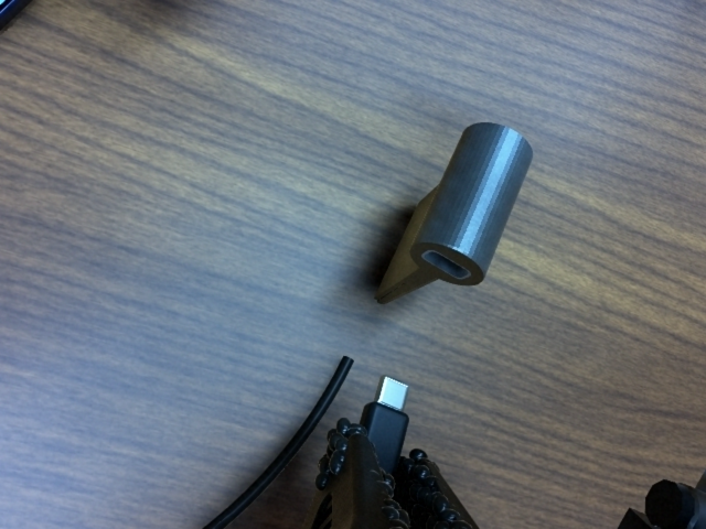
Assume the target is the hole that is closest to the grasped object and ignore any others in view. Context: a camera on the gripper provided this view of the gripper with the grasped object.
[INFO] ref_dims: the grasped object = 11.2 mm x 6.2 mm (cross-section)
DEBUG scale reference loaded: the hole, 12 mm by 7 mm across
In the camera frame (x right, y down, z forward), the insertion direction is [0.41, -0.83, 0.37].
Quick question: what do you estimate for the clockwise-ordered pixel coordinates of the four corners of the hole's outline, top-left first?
(421, 257), (432, 250), (471, 272), (458, 279)
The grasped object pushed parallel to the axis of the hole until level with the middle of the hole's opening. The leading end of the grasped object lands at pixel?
(444, 267)
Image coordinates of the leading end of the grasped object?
(396, 379)
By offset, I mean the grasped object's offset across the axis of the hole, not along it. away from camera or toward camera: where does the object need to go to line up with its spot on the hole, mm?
toward camera, 1.8 mm
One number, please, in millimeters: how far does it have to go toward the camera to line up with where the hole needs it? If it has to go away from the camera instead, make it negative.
+1.8 mm
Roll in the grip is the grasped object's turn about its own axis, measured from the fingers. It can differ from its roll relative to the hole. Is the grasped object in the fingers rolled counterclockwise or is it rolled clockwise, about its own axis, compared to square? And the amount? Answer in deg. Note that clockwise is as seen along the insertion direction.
1° counterclockwise
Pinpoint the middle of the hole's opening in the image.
(446, 264)
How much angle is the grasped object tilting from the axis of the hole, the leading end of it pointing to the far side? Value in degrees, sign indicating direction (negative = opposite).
2
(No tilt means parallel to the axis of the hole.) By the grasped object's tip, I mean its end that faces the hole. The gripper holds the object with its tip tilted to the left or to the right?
The tip is tilted to the left.
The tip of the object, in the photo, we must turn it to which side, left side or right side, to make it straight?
right
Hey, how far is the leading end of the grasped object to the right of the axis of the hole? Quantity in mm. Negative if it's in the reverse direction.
-0.2
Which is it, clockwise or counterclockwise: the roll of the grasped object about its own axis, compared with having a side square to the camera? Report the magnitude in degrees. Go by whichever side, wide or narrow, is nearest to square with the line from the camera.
22° clockwise
